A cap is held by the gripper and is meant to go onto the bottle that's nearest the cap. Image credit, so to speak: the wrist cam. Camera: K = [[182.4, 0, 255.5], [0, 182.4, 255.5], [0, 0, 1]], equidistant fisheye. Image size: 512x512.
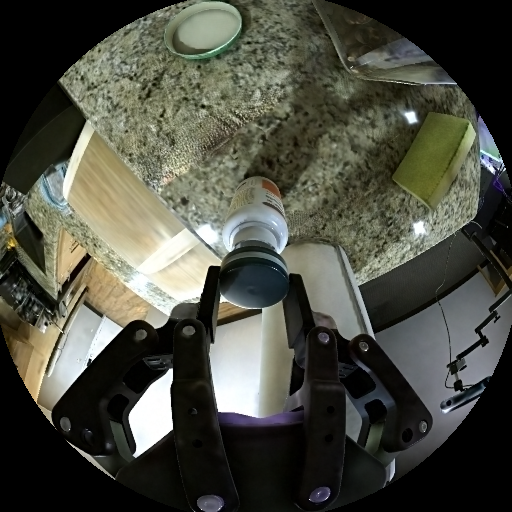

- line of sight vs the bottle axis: 42°
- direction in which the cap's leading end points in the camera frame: [0.03, -0.65, 0.76]
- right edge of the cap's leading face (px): (287, 274)
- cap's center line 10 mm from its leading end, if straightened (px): (253, 285)
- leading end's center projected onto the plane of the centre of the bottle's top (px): (254, 256)
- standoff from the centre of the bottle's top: 14.6 mm
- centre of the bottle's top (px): (253, 257)
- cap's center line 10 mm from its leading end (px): (253, 285)
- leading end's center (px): (253, 272)
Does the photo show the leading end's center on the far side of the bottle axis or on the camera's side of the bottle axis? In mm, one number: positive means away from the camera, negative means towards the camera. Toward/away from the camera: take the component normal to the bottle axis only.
-1.6
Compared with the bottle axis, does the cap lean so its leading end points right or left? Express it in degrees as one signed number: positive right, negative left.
0
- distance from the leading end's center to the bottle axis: 1.7 mm
